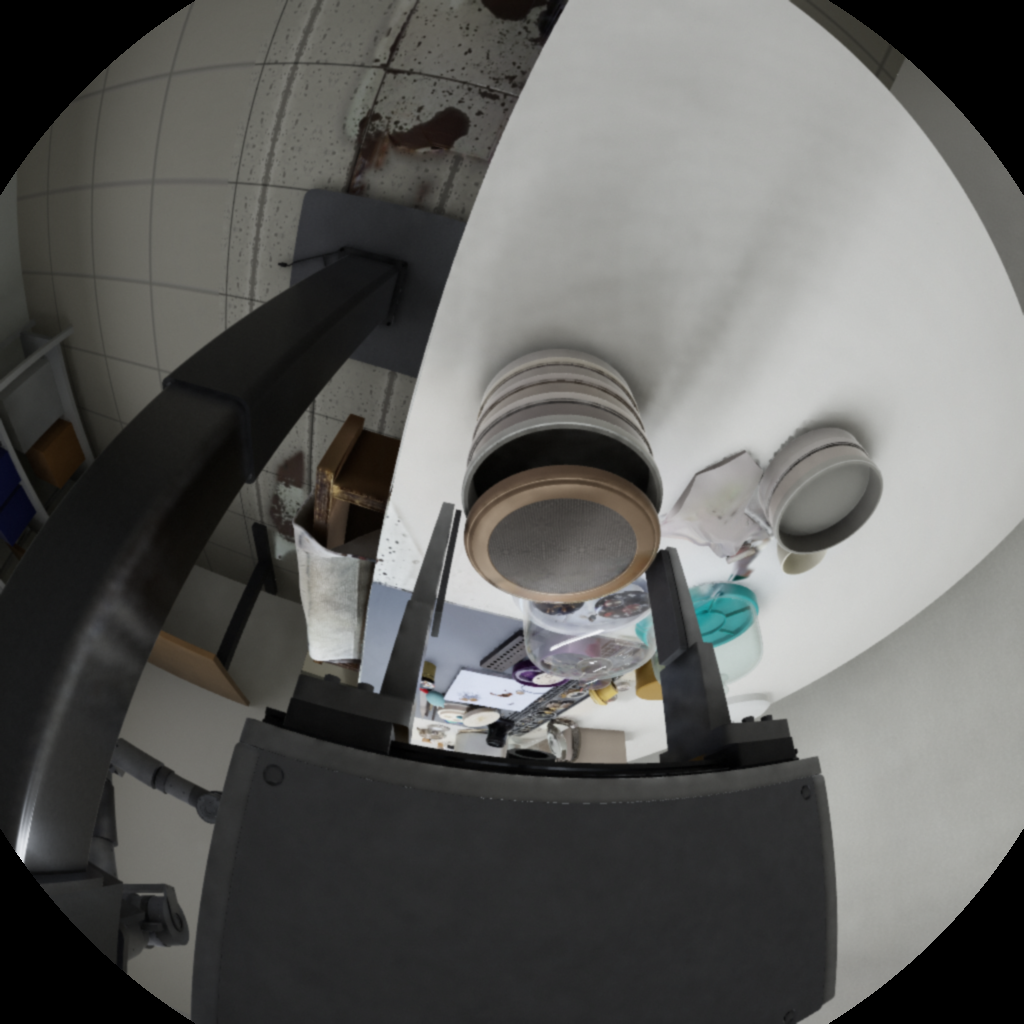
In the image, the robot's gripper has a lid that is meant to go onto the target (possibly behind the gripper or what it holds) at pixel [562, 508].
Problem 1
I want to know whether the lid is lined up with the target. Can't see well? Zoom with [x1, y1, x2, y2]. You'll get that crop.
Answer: [400, 340, 760, 700]
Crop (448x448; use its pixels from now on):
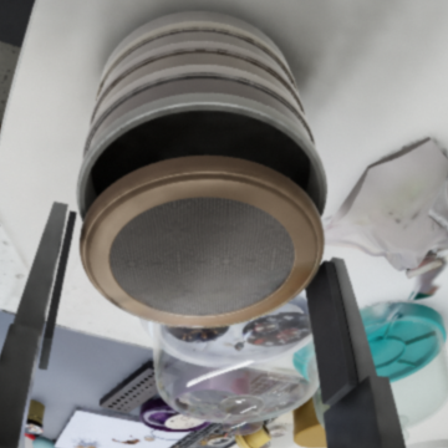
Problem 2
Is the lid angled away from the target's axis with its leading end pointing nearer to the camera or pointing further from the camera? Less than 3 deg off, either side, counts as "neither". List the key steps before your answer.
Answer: Leading end at (202, 250)
10 mm back along its center line: (202, 277)
If it were straight, that would be at (202, 277)
The difference has a component of 0.1 px nearer to the camera
At about 2.17 px/mm, that's 0.1 / 2.17 = 0.0 mm
Its rear end leans asin(0.0 / 10) = 0° that way
Answer: neither
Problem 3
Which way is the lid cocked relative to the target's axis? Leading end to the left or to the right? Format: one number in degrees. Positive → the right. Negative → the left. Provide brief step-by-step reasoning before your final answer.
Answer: Leading end at (202, 250)
10 mm back along its center line: (202, 277)
If it were straight, that would be at (202, 277)
The difference has a component of 0.1 px to the right
At about 3.58 px/mm, that's 0.1 / 3.58 = 0.0 mm
Its rear end leans asin(0.0 / 10) = 0° that way
Answer: 0
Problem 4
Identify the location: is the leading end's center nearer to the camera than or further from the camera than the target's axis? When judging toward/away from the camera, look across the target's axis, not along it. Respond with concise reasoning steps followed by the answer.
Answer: Leading end at (202, 250), target at (202, 209)
Gap along the axis ≈ 0.9 mm
Pushed straight on, it lands at (201, 248)
Its miss has a component of 38.8 px further from the camera
Scale that way ≈ 2.41 px/mm
Offset = 38.8 / 2.41 = 16.1 mm
Answer: Further
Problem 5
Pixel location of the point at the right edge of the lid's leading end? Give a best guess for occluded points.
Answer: (322, 245)
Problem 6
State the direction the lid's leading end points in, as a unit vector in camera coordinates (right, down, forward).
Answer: [0.05, -0.71, 0.70]
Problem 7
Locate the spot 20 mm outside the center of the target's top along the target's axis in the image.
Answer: (204, 267)
